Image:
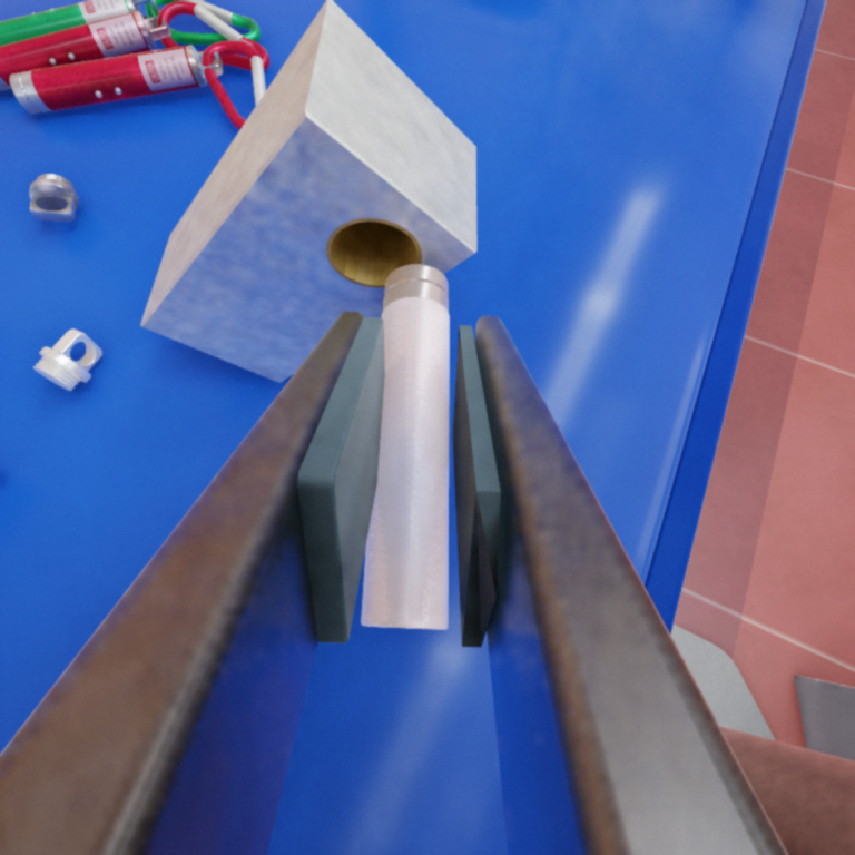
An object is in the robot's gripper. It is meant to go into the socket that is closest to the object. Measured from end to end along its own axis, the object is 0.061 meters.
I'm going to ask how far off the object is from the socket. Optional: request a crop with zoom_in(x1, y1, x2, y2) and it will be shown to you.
zoom_in(230, 190, 590, 550)
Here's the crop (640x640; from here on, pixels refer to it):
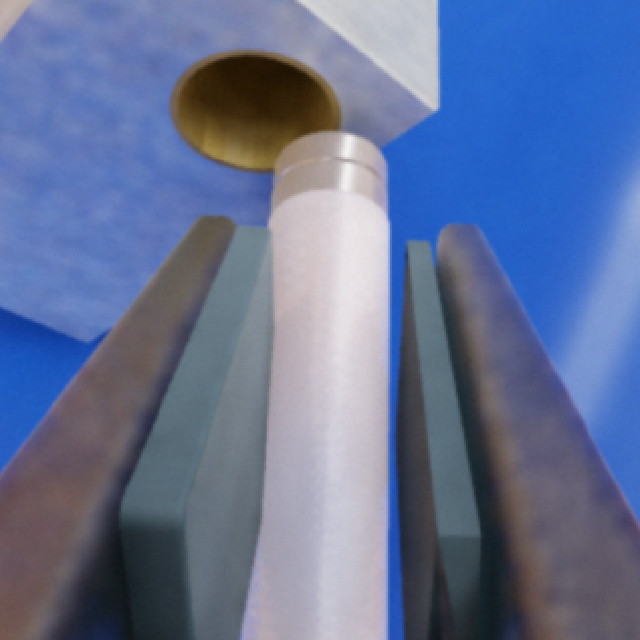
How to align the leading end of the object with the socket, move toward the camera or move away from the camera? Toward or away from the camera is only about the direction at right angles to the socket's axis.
toward
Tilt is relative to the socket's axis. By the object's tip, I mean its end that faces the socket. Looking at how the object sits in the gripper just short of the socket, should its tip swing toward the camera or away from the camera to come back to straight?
Its tip should swing 1.7° away from the camera.
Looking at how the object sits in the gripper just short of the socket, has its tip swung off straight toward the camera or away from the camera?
Its tip has swung 1.7° toward the camera.
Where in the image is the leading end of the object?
[331, 159]
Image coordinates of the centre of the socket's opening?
[255, 117]
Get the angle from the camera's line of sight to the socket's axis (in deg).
47.0°
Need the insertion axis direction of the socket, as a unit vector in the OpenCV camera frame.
[0.03, -0.91, 0.41]
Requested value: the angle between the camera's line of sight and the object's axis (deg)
50.7°
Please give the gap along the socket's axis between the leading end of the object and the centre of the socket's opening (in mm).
2.7 mm
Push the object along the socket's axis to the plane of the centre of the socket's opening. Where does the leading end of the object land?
[333, 139]
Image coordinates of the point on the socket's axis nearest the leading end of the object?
[253, 136]
